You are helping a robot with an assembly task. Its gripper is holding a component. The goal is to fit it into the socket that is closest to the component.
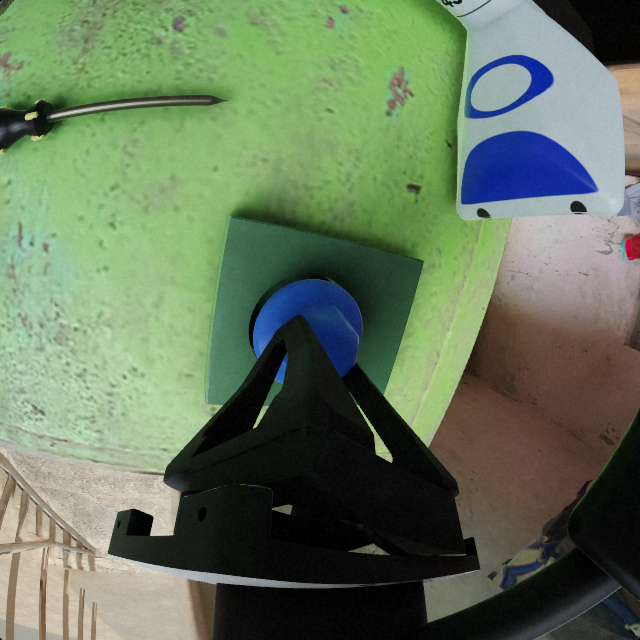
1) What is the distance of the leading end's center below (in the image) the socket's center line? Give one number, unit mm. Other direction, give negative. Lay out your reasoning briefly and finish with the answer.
Leading end at [309, 334], socket at [304, 329]
Gap along the axis ≈ 12.8 mm
Pushed straight in, it lands at [301, 326]
Its miss has a component of 3.3 px up in the image
Scale that way ≈ 1.75 px/mm
Offset = 3.3 / 1.75 = 1.9 mm
So: -1.9
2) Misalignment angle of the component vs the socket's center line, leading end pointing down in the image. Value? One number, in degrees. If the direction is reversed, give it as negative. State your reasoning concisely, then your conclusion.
Leading end at [309, 334]
20 mm back along its center line: [324, 351]
If it were straight, that would be at [324, 351]
The difference has a component of 0.7 px up in the image
At about 2.05 px/mm, that's 0.7 / 2.05 = 0.3 mm
Its tail end leans asin(0.3 / 20) = 1° that way, so its leading end points down in the image
So: 1
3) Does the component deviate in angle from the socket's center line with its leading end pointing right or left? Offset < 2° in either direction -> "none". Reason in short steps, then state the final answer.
Leading end at [309, 334]
20 mm back along its center line: [324, 351]
If it were straight, that would be at [324, 351]
The difference has a component of 0.6 px left
At about 2.15 px/mm, that's 0.6 / 2.15 = 0.3 mm
Its tail end leans asin(0.3 / 20) = 1° that way, so its leading end points right
So: none
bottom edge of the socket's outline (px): [305, 377]
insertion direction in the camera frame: [-0.36, -0.32, 0.87]
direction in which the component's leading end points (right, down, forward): [-0.35, -0.31, 0.88]
